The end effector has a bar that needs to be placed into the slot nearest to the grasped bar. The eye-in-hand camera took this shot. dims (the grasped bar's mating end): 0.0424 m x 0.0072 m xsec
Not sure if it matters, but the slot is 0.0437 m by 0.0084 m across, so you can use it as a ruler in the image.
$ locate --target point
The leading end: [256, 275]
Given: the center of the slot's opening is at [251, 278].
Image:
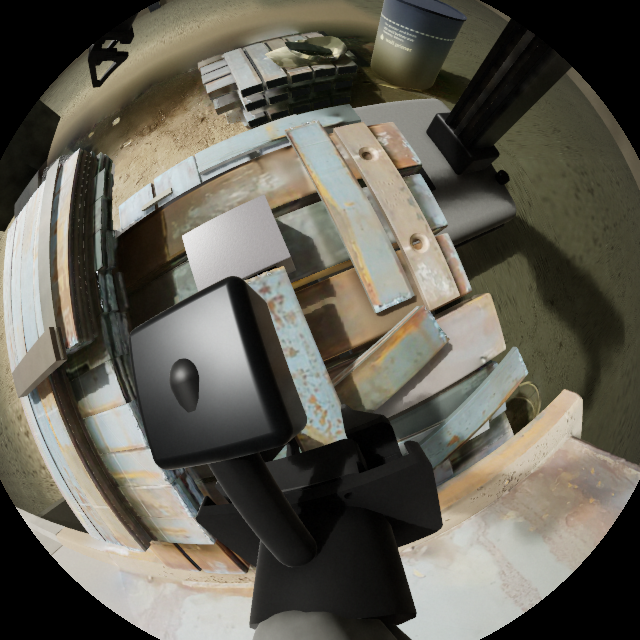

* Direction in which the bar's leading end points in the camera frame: [-0.38, -0.92, 0.01]
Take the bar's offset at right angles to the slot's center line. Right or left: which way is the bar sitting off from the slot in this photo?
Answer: right
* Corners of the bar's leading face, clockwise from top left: [229, 285], [283, 264], [283, 266], [231, 287]
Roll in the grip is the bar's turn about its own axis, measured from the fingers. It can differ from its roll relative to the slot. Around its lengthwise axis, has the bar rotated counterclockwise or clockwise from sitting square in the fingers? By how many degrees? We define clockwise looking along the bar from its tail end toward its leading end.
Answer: Clockwise, 11 degrees
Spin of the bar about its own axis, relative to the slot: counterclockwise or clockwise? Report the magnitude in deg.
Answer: Clockwise, 8 degrees
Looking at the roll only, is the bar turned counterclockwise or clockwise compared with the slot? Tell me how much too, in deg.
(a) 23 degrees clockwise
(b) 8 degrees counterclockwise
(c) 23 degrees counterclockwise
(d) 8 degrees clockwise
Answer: d
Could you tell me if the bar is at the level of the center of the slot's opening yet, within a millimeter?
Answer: No
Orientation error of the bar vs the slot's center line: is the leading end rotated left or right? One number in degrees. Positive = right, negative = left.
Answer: 1
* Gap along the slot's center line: 3.8 mm
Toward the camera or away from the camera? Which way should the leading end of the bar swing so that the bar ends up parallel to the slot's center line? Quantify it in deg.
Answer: 0 degrees
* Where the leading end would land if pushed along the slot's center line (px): [255, 271]
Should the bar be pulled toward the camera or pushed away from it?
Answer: pushed
